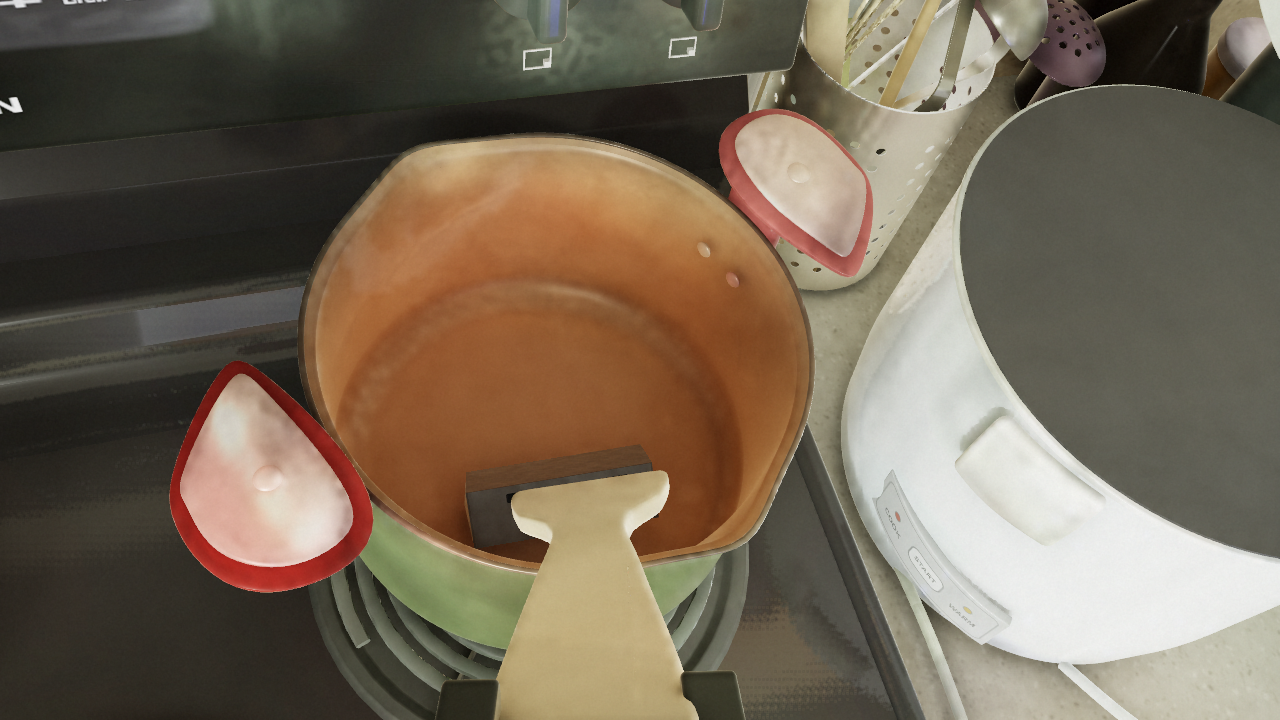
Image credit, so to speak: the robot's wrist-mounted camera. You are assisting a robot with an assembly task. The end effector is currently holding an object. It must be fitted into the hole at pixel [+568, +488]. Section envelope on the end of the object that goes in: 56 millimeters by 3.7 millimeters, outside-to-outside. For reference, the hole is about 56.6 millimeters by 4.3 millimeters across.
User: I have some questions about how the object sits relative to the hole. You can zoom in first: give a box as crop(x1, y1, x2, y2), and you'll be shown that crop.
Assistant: crop(350, 130, 940, 720)
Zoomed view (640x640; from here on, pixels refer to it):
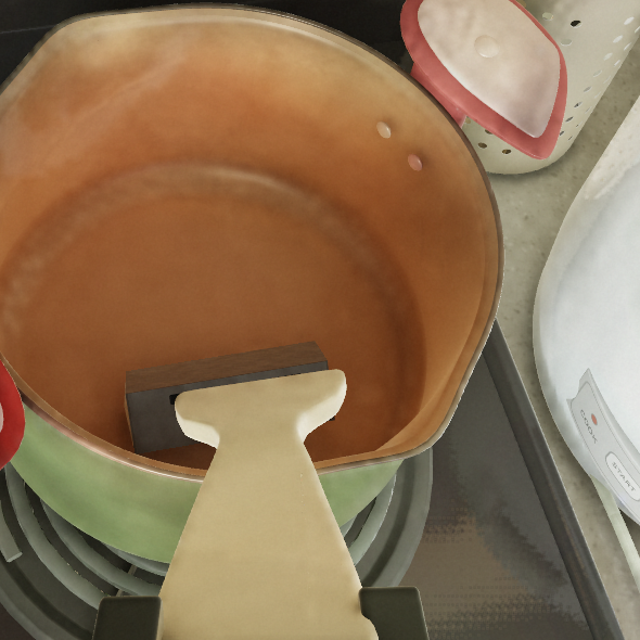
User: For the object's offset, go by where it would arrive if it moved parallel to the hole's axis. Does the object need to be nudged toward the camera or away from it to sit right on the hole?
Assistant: Away from it
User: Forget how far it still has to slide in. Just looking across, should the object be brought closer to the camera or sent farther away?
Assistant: farther away
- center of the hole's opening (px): (236, 388)
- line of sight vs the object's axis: 6.9°
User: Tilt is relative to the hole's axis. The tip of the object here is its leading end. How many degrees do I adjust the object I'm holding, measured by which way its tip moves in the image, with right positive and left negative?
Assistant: -3.2°
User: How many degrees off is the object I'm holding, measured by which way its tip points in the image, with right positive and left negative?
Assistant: 3.2°
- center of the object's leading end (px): (261, 382)
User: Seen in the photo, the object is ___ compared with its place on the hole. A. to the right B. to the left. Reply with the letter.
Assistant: A
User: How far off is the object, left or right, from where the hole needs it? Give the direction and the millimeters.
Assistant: 10 mm right
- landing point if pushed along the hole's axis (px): (239, 327)
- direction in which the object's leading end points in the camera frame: [-0.04, -0.01, 1.00]
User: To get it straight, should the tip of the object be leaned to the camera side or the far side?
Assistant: Lean it 10.4° to the camera side.
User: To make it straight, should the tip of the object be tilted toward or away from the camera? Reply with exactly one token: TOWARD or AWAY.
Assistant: TOWARD
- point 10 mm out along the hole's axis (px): (238, 395)
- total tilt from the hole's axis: 10.9°
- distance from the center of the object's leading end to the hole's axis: 27 mm
